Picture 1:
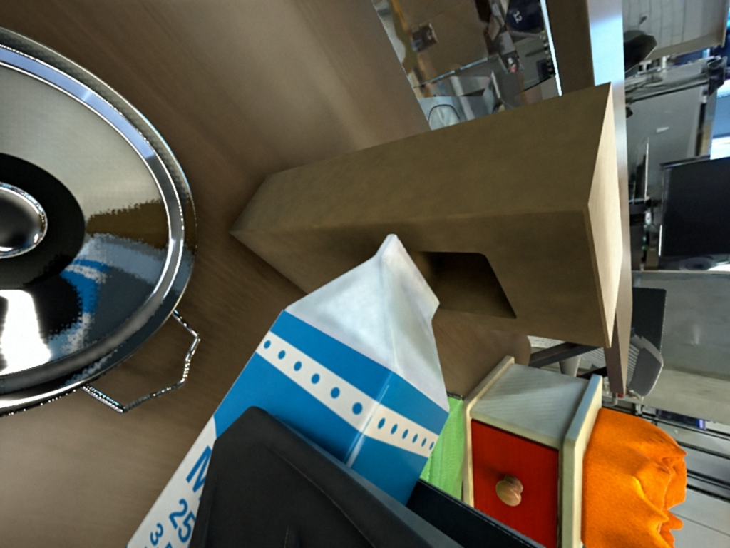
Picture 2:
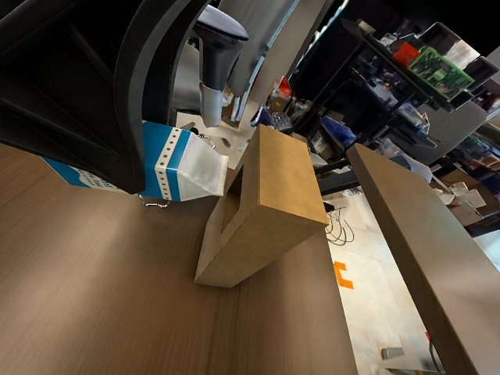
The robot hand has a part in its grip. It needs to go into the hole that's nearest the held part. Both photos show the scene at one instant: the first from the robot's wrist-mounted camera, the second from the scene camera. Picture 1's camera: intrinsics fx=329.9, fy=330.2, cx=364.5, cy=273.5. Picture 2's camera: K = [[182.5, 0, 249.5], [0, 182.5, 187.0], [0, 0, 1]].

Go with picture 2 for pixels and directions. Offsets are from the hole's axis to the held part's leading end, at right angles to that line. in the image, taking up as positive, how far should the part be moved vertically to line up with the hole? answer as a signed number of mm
-15.8 mm
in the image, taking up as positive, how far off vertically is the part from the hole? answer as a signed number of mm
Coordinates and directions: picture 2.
+15.8 mm
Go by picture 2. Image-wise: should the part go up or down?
Down
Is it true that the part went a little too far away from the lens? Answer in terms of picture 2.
Yes
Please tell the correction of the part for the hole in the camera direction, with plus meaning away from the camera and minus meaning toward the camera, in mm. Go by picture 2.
-11.9 mm
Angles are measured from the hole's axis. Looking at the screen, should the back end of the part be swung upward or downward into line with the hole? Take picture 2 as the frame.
upward
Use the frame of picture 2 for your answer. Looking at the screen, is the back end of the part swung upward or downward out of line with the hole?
downward
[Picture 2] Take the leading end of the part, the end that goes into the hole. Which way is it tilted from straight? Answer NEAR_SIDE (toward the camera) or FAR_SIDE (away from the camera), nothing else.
NEAR_SIDE
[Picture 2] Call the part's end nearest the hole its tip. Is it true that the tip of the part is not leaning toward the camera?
No
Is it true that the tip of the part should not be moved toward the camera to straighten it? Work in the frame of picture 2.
Yes
